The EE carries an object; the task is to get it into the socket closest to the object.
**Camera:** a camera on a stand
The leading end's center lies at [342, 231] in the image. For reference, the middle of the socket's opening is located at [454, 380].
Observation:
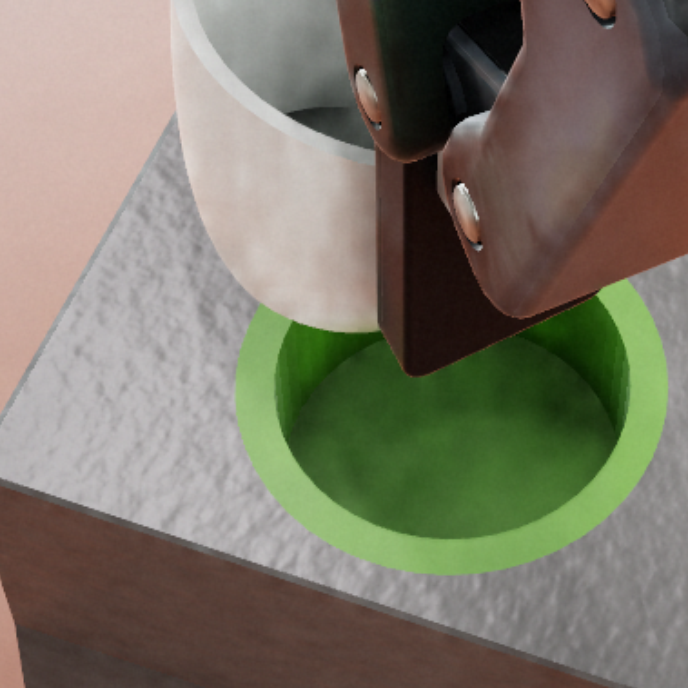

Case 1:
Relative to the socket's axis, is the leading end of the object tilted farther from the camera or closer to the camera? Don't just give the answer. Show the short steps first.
Leading end at [342, 231]
10 mm back along its center line: [358, 171]
If it were straight, that would be at [339, 177]
The difference has a component of 6.8 px farther from the camera
At about 8.02 px/mm, that's 6.8 / 8.02 = 0.8 mm
Its tail end leans asin(0.8 / 10) = 5° that way, so its leading end points closer to the camera
Answer: closer
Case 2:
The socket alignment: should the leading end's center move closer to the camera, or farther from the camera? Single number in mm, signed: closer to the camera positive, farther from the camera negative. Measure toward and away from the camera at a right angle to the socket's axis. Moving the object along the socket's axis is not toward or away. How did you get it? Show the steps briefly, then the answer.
Leading end at [342, 231], socket at [454, 380]
Gap along the axis ≈ 36.5 mm
Pushed straight in, it lands at [352, 403]
Its miss has a component of 18.5 px closer to the camera
Scale that way ≈ 7.36 px/mm
Offset = 18.5 / 7.36 = 2.5 mm
Answer: -2.5
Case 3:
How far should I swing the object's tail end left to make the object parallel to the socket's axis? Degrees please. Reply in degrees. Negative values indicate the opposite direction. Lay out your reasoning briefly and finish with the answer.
Leading end at [342, 231]
10 mm back along its center line: [358, 171]
If it were straight, that would be at [339, 177]
The difference has a component of 18.8 px right
At about 9.96 px/mm, that's 18.8 / 9.96 = 1.9 mm
Its tail end leans asin(1.9 / 10) = 11° that way, so its leading end points left
Answer: 11
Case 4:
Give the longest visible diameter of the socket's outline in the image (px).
356
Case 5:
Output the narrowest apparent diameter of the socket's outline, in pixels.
304
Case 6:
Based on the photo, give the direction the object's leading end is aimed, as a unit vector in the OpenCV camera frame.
[-0.30, 0.62, 0.72]
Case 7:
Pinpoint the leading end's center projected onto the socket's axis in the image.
[455, 208]
